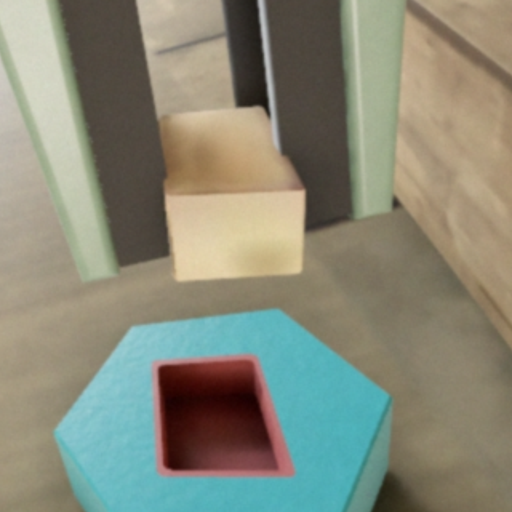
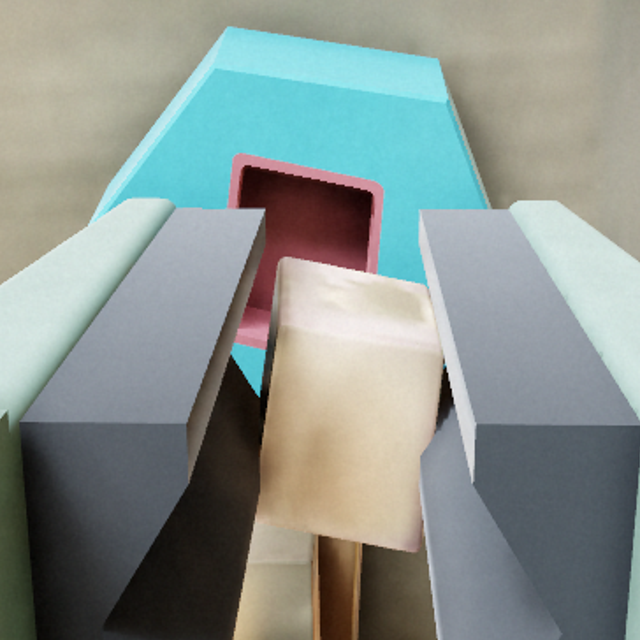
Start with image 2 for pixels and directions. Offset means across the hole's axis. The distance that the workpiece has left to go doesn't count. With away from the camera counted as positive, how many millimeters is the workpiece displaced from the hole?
-3.4 mm
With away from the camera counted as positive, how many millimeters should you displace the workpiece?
3.4 mm
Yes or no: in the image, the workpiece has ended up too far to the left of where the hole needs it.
No
